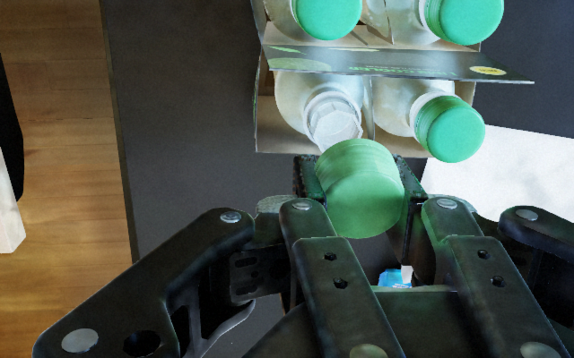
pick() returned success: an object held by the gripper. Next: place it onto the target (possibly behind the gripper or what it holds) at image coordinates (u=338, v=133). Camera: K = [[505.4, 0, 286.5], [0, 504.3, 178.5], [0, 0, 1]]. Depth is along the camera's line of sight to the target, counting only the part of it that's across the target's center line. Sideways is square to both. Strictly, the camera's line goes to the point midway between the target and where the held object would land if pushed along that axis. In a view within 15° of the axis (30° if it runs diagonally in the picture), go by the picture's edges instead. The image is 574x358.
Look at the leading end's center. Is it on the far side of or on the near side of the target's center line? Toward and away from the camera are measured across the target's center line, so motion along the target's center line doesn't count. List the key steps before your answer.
Leading end at (353, 173), target at (338, 133)
Gap along the axis ≈ 53.3 mm
Pushed straight on, it lands at (331, 122)
Its miss has a component of 12.8 px to the near side
Scale that way ≈ 2.28 px/mm
Offset = 12.8 / 2.28 = 5.6 mm
Answer: near side
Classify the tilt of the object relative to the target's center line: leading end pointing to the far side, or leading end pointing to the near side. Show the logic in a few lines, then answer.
If it were straight, the object would be seen about 25° from end-on
It's seen about 36° from end-on
Its back end leans 36 - 25 = 11° to the far side, so its leading end points to the near side
Answer: near side
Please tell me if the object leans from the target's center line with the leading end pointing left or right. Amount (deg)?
right, 5°
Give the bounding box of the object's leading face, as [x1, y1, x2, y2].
[313, 138, 395, 205]
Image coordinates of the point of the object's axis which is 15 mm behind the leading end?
(361, 202)
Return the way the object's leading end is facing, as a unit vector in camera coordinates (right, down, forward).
[-0.04, -0.58, 0.82]
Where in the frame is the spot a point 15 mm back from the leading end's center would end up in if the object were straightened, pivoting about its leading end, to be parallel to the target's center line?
(362, 193)
